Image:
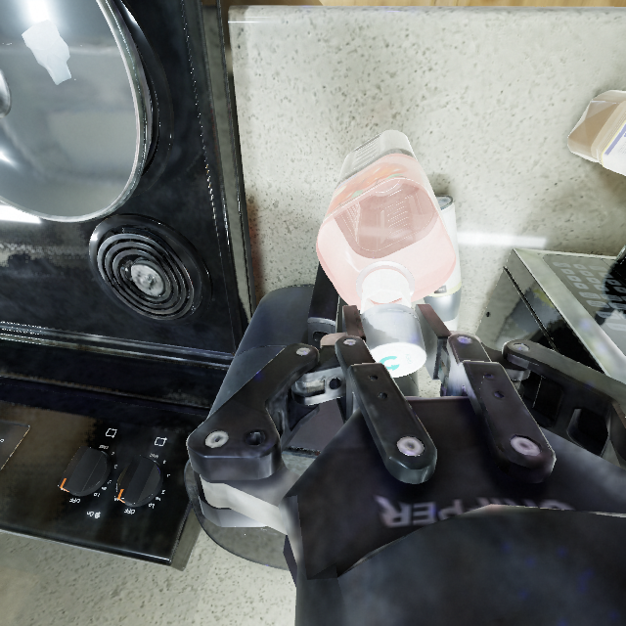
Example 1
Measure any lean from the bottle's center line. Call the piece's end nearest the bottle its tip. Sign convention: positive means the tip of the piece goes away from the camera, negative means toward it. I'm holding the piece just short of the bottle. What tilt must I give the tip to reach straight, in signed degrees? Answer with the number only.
14

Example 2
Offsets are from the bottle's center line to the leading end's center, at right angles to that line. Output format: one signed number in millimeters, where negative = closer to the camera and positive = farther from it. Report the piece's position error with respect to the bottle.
3.6

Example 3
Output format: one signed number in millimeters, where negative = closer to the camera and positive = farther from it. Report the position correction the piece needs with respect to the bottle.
-3.6

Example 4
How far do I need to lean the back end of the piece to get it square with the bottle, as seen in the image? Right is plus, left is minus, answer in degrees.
-7°

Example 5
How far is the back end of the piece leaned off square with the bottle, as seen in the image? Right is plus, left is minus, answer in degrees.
7°

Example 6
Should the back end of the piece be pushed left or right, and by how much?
Left, 7°
